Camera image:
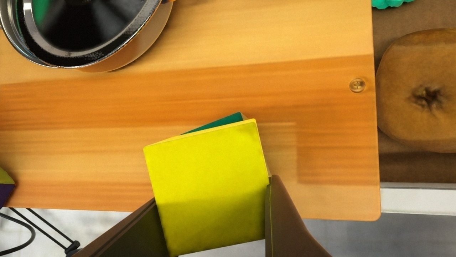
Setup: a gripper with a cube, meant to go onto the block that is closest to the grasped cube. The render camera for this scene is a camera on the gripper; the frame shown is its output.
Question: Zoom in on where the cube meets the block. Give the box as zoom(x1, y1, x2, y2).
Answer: zoom(100, 7, 350, 257)
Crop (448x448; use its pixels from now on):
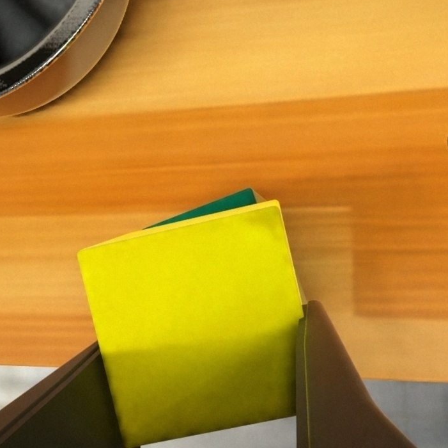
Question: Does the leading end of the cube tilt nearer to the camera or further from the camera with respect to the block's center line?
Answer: further
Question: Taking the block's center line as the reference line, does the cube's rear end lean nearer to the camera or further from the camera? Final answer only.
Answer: nearer
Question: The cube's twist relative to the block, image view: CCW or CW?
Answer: CW
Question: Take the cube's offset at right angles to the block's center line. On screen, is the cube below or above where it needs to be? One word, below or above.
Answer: below
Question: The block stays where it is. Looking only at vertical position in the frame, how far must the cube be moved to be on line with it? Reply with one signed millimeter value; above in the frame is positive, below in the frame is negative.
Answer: +5.2 mm
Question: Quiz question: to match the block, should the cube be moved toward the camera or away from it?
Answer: Away from it
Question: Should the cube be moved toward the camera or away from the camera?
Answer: away from the camera
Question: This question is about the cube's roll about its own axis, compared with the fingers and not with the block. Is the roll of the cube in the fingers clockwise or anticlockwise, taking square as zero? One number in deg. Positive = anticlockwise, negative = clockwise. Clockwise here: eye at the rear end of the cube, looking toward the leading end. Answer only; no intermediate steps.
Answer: +1
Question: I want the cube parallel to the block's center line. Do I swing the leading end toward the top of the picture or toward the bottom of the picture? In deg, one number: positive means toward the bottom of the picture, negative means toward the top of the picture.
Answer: +10
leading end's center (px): (219, 292)
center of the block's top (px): (212, 266)
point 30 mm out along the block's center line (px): (164, 258)
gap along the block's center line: 21.7 mm
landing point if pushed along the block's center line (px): (246, 292)
